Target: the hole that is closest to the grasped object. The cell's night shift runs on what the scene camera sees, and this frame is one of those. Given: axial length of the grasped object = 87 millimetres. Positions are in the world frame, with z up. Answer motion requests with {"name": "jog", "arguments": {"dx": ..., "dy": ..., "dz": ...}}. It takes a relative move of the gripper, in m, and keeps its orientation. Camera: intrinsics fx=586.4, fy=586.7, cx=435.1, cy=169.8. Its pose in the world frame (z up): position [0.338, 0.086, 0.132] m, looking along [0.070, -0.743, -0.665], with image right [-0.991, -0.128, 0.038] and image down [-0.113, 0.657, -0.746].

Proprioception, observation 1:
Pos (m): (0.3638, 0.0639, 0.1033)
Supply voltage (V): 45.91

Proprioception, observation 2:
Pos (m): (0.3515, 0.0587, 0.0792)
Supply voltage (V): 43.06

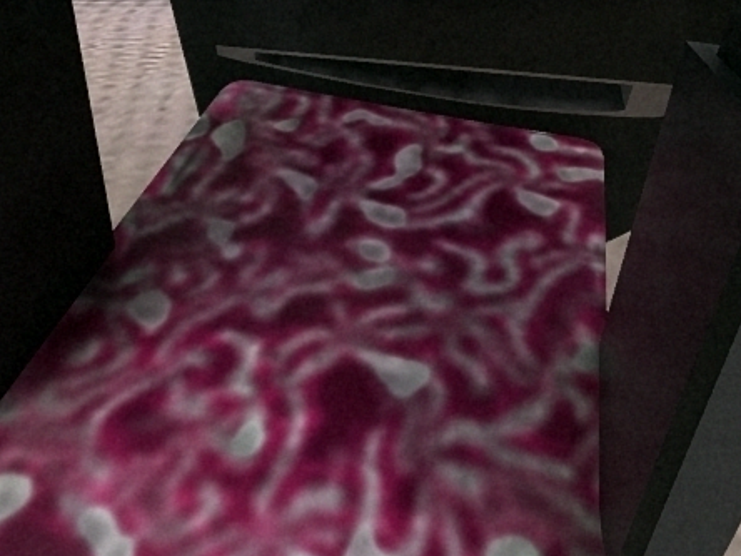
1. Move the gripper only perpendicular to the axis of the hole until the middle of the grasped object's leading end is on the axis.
{"name": "jog", "arguments": {"dx": -0.0027, "dy": 0.0000, "dz": -0.0025}}
